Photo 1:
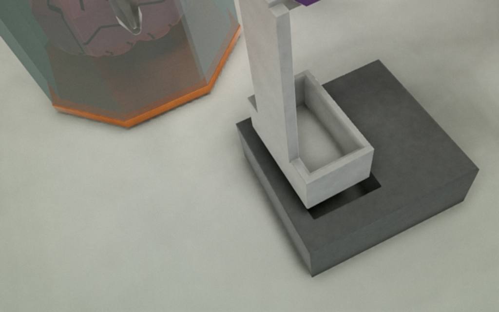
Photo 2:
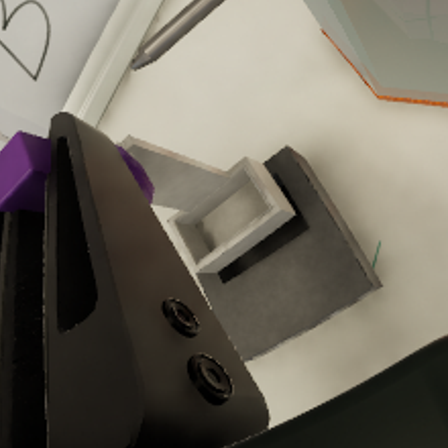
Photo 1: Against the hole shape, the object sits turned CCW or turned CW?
CCW

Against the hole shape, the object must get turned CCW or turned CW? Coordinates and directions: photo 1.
CW

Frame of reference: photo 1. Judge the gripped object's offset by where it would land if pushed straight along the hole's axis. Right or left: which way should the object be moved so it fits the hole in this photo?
right

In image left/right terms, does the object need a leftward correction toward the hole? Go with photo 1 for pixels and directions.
No

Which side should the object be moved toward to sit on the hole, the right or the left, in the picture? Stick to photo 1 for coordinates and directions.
right

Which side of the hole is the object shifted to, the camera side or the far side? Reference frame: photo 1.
The camera side, 1 mm.
